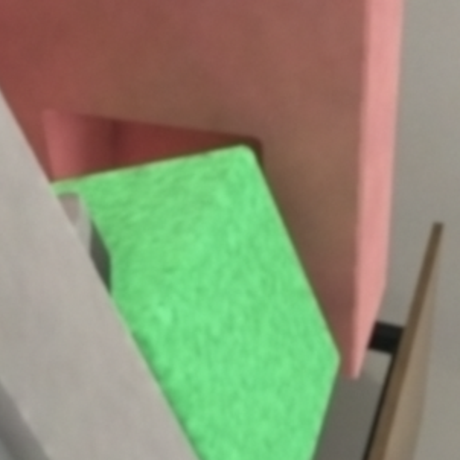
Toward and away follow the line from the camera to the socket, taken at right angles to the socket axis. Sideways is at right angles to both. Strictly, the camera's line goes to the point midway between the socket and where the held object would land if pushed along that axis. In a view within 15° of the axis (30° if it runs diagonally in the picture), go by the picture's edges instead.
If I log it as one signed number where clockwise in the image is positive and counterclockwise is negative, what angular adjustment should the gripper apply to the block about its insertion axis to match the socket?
19°

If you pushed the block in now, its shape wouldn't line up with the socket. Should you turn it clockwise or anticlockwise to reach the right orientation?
Turn it clockwise.

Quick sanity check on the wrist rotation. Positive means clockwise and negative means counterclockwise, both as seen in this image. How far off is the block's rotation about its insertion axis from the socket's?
-19°

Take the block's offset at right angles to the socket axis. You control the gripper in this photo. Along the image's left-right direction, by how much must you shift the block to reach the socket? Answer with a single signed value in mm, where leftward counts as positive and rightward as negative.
+11.6 mm

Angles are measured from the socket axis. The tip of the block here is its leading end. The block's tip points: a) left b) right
a

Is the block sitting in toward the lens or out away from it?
in

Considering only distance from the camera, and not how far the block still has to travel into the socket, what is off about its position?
It is too close to the camera

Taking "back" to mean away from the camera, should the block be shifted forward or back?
back
